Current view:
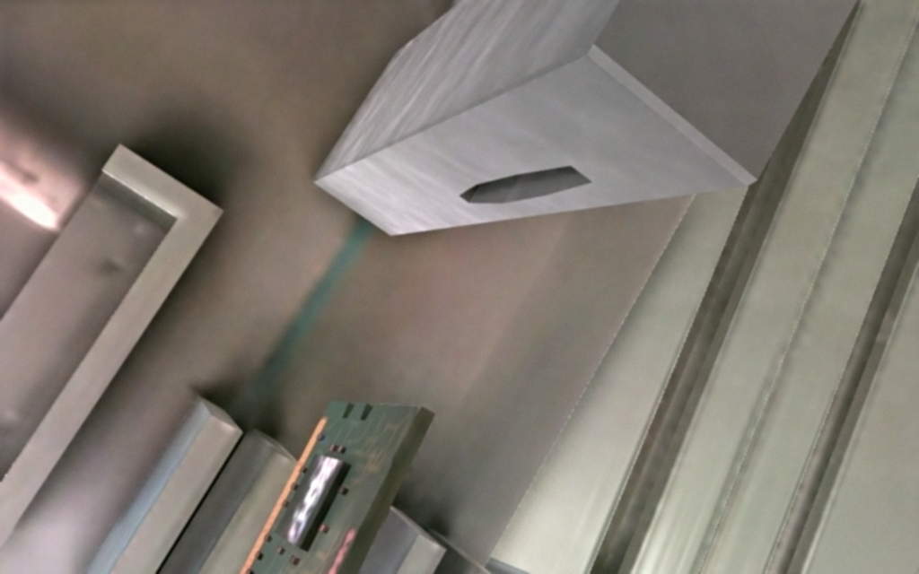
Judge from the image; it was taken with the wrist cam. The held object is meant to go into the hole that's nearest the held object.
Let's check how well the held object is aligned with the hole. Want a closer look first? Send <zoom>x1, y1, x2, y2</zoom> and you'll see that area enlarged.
<zoom>120, 14, 680, 574</zoom>
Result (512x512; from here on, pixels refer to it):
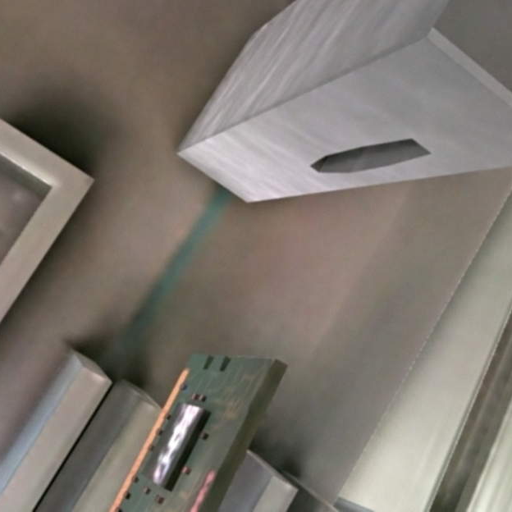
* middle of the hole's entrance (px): x=360, y=159
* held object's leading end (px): x=233, y=358
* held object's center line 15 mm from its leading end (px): x=172, y=477
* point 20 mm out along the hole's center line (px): x=273, y=303
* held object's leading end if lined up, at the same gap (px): x=238, y=360
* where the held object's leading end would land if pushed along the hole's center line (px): x=350, y=165

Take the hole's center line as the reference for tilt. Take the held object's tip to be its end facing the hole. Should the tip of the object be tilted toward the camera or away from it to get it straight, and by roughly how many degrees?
Toward the camera, 6.3°

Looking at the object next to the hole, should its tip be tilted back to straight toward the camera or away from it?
Its tip should be tilted back toward the camera.

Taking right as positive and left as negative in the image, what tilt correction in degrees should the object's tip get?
4.4°

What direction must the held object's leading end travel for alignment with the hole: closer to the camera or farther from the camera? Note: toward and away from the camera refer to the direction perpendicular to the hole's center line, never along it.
closer

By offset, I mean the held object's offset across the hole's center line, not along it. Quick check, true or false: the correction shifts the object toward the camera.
True

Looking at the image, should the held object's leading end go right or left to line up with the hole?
right
